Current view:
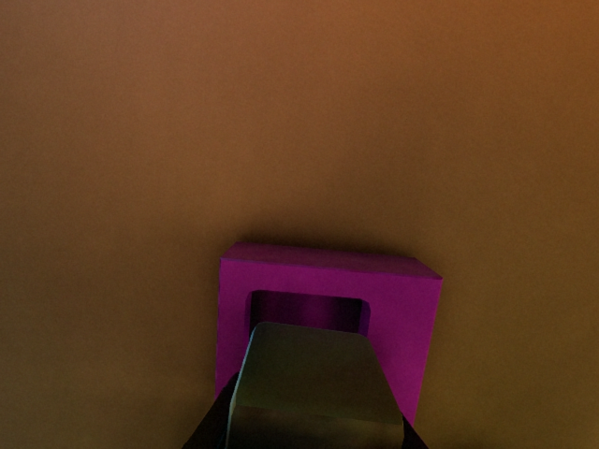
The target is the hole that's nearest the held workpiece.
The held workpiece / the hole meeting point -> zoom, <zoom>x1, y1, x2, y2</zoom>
<zoom>210, 219, 440, 449</zoom>
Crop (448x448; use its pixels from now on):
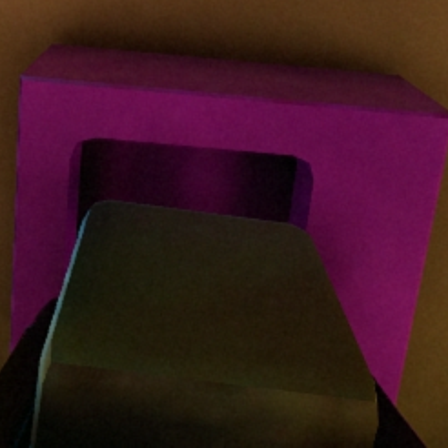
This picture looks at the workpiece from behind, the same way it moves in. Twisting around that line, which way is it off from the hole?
Clockwise.
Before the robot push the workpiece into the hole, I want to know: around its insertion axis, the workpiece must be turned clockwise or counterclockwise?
Counterclockwise
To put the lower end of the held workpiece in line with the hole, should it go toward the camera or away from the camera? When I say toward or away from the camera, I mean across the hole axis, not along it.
toward
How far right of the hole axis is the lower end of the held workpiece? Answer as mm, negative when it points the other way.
0
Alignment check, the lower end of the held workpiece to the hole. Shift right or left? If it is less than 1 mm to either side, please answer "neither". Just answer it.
neither
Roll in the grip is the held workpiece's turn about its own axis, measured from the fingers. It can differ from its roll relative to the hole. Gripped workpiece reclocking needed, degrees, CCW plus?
+9°
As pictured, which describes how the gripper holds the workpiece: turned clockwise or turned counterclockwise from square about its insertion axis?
It's held turned clockwise from square.
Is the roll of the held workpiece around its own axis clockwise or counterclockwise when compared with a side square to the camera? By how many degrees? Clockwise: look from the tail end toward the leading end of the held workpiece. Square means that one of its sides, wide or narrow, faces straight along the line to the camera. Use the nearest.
clockwise, 10 deg
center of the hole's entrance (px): (182, 256)
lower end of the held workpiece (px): (184, 301)
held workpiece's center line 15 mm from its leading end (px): (186, 373)
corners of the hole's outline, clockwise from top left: (71, 135), (317, 157), (285, 367), (59, 347)
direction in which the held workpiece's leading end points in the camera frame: [0.00, -0.17, 0.98]
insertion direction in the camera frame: [0.01, -0.18, 0.98]
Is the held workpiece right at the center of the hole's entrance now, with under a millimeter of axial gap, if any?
no
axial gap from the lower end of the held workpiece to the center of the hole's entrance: 4 mm
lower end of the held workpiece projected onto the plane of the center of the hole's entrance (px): (184, 287)
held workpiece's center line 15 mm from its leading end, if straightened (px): (185, 374)
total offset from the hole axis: 7 mm
